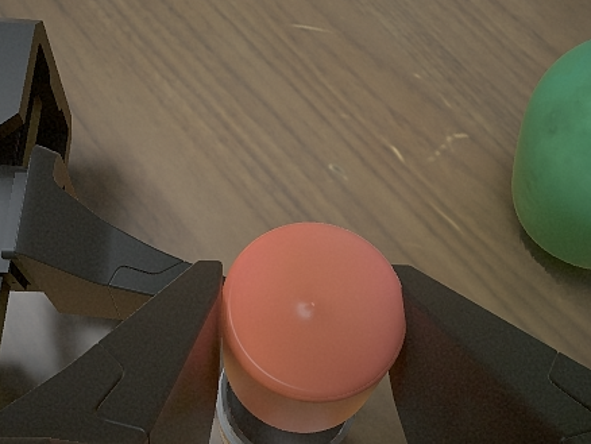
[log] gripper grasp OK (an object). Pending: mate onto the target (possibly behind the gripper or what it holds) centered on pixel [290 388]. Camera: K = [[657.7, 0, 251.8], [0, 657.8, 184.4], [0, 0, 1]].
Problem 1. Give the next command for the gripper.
Tilt the object's tail end 6 deg down in the image, pivoting on its leading end. Move the object 1.6 mm left and 5.9 mm down in the image. Then guide it straight on.
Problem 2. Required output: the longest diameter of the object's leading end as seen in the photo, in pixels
159 px
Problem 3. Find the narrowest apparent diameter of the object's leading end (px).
152 px
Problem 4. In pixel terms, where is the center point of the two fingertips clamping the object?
(287, 292)
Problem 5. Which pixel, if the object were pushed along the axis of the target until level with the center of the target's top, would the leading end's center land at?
(298, 354)
